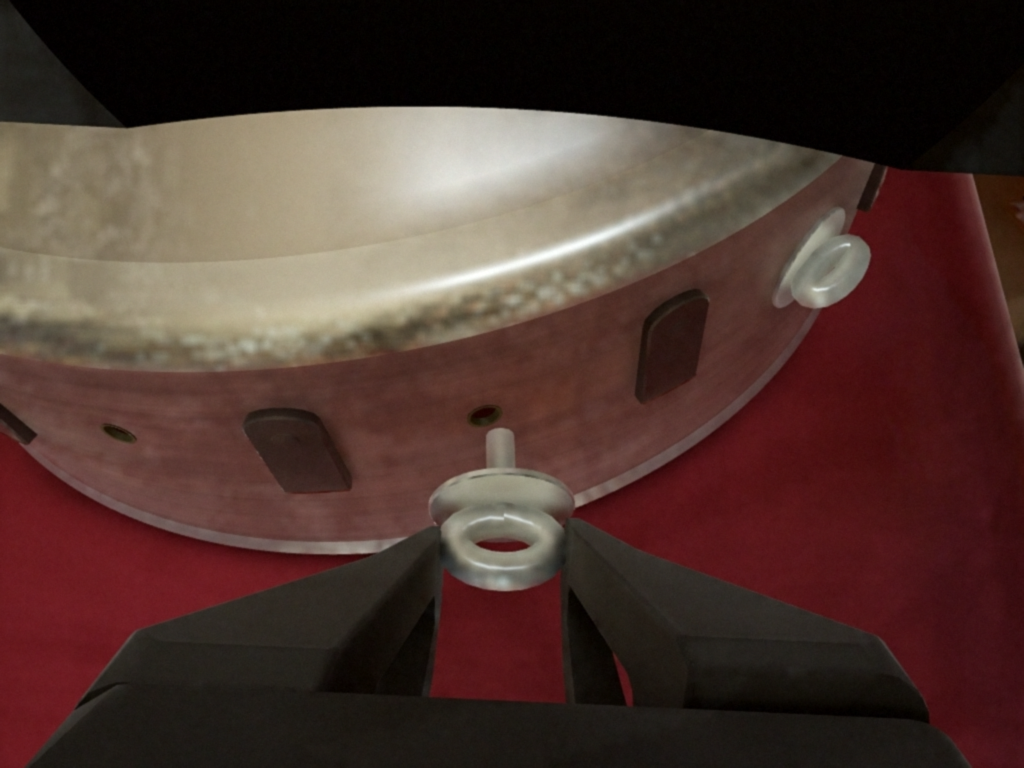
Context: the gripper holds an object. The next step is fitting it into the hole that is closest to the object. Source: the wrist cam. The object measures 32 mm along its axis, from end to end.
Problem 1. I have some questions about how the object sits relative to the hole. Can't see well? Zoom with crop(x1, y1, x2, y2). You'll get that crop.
crop(400, 330, 680, 610)
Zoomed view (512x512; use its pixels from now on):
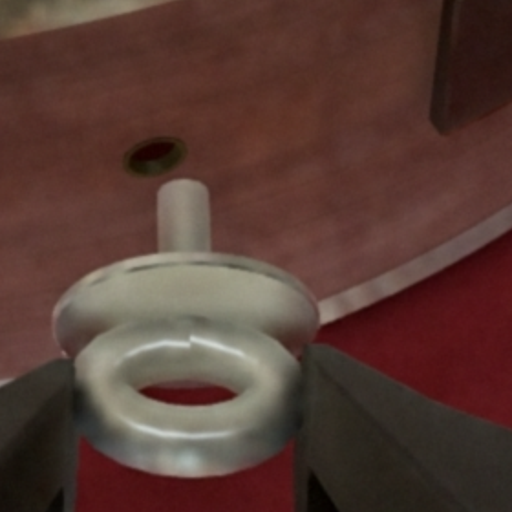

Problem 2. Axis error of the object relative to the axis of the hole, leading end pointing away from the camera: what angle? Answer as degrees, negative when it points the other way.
3.1

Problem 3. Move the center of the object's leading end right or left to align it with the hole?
left

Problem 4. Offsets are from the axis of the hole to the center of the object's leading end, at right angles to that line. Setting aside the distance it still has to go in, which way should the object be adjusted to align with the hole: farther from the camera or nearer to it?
Farther

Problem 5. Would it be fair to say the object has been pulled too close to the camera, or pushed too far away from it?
pulled

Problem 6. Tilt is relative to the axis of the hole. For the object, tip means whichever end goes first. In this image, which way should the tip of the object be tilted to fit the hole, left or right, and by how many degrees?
Left, 12.5 degrees
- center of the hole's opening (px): (155, 159)
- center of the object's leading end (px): (183, 193)
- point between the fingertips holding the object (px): (188, 408)
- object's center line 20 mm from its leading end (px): (187, 361)
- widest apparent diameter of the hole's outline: 53 px
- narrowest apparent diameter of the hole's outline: 28 px
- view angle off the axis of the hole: 57.4 degrees
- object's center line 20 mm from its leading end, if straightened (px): (231, 358)
